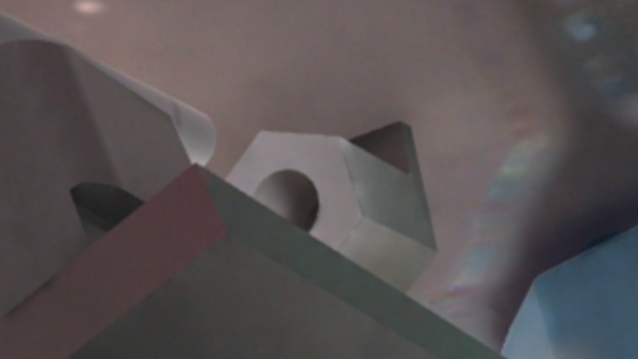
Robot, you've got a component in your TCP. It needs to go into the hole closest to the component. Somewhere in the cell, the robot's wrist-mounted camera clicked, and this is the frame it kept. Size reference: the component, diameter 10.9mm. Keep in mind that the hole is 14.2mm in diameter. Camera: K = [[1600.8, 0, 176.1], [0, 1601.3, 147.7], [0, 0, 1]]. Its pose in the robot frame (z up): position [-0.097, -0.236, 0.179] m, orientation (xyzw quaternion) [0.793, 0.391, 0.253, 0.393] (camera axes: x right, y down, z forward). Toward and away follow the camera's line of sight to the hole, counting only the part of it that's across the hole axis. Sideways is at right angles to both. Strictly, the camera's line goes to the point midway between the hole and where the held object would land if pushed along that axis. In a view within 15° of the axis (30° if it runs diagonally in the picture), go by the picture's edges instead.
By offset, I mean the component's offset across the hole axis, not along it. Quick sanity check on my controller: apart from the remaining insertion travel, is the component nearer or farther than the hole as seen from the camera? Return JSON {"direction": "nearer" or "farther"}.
{"direction": "farther"}

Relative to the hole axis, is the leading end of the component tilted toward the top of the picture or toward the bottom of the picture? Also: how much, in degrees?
0 degrees

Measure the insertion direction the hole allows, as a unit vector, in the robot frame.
[0.98, 0.00, -0.20]

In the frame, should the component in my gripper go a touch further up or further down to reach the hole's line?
down

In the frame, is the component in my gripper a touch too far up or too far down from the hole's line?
up

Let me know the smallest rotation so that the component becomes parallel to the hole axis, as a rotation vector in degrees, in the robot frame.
[0, 0, 0]

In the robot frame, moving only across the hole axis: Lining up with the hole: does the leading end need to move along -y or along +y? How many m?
+y, 0.0030 m

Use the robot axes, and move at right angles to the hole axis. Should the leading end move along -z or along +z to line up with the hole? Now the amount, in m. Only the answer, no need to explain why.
+z, 0.0075 m

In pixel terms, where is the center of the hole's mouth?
(283, 208)

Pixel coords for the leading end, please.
(190, 143)

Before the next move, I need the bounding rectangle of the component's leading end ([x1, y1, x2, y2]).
[163, 112, 218, 174]

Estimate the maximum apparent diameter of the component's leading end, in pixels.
64 px

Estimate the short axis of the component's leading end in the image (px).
52 px

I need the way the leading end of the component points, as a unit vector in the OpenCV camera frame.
[0.53, 0.24, 0.81]

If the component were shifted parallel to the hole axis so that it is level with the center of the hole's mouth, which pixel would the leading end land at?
(259, 175)
